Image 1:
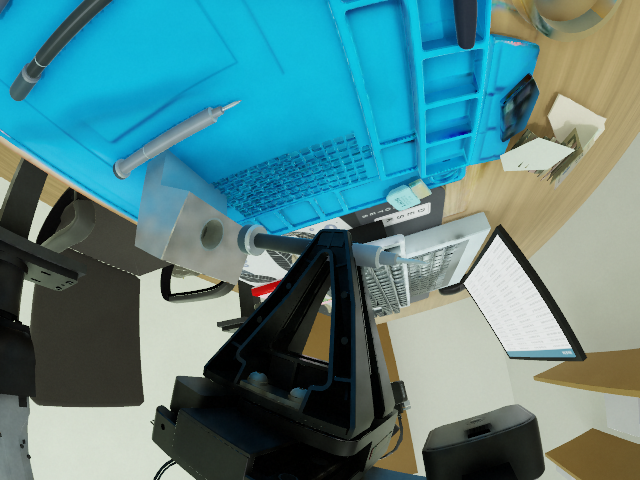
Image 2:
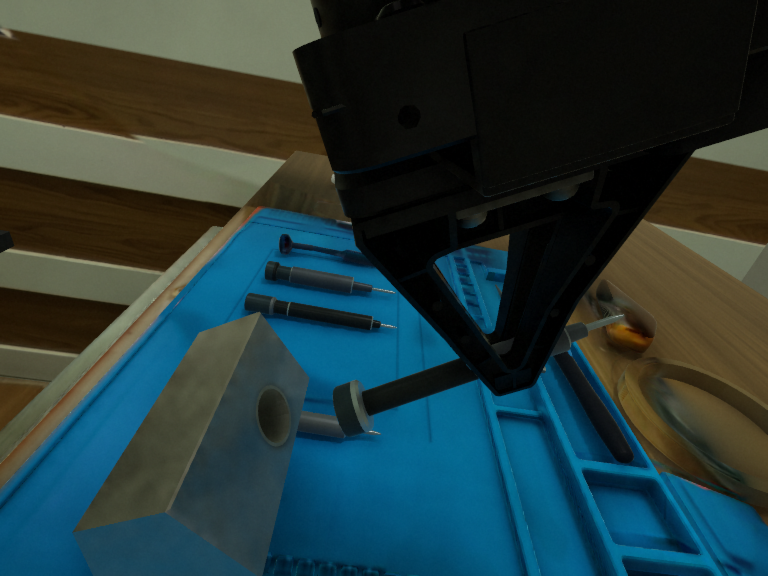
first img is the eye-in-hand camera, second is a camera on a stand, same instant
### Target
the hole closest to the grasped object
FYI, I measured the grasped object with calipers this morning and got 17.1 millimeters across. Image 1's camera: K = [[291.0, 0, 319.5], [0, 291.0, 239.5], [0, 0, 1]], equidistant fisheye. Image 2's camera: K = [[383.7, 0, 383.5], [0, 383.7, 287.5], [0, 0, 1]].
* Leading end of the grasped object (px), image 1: (247, 238)
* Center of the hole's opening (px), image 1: (212, 234)
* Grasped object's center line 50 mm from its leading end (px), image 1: (324, 249)
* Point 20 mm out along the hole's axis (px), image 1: (236, 242)
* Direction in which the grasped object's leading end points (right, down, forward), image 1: [-0.85, -0.10, 0.51]
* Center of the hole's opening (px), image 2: (274, 414)
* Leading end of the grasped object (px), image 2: (341, 412)
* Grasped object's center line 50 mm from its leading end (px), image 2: (482, 363)
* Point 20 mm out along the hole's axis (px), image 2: (325, 401)
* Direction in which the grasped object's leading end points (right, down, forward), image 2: [-0.94, 0.34, 0.04]
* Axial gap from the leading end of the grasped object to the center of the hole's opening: 24.2 mm
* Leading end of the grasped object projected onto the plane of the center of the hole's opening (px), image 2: (279, 428)
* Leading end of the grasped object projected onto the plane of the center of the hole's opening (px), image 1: (217, 229)

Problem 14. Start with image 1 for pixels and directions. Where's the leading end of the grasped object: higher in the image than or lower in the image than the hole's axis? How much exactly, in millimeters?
Higher, 3.9 mm

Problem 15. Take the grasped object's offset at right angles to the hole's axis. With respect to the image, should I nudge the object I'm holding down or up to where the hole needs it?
down

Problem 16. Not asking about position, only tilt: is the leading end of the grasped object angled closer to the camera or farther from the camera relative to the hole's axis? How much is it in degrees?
Farther, 9°

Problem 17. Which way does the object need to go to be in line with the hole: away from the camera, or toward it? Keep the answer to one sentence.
It needs to go toward the camera.

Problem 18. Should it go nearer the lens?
Yes

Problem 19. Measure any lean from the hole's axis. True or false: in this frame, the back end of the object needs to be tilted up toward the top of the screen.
False
